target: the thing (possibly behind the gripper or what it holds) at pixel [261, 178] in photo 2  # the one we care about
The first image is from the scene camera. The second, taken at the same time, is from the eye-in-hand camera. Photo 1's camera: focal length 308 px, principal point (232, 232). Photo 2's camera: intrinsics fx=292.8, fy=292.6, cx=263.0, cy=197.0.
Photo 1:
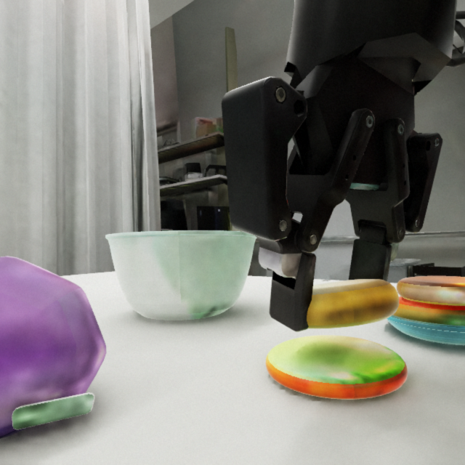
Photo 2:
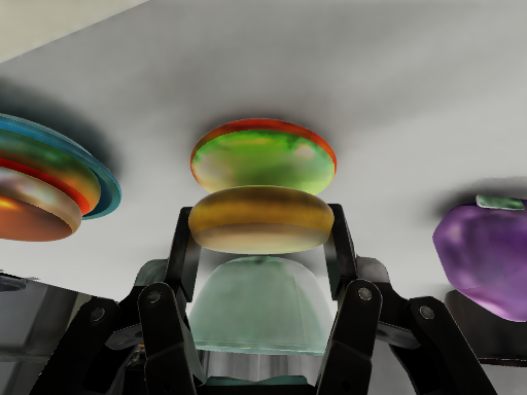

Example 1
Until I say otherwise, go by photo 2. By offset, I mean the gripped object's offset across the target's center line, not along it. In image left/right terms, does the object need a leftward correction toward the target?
Yes

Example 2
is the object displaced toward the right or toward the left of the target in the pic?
toward the right

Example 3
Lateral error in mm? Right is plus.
1.1 mm

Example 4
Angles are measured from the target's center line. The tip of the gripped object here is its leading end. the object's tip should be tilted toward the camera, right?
no

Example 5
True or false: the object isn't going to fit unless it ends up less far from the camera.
False

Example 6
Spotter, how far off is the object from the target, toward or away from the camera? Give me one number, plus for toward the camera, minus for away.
+5.0 mm
